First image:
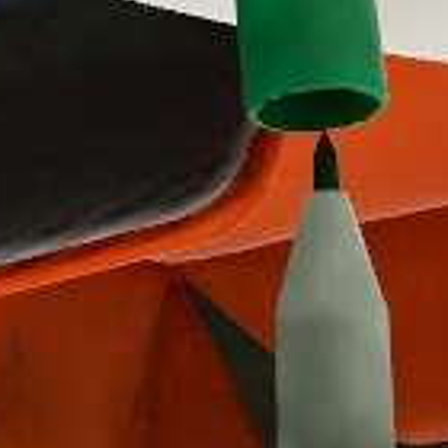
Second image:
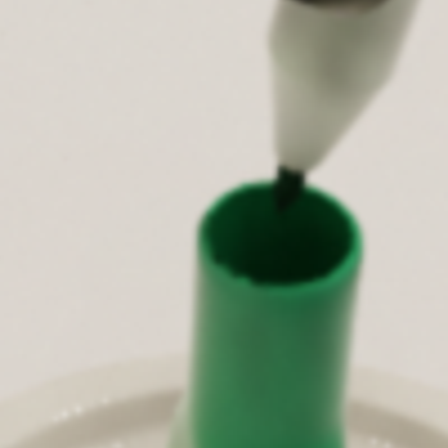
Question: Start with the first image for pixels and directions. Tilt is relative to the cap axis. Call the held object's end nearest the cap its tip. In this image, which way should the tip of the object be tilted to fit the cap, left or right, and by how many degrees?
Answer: Left, 4 degrees

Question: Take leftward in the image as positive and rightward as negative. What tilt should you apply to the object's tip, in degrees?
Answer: 4°

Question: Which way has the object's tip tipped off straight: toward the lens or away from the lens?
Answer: Toward the lens, by 9°.

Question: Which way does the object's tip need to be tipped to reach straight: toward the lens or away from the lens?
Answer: Away from the lens, by 9°.
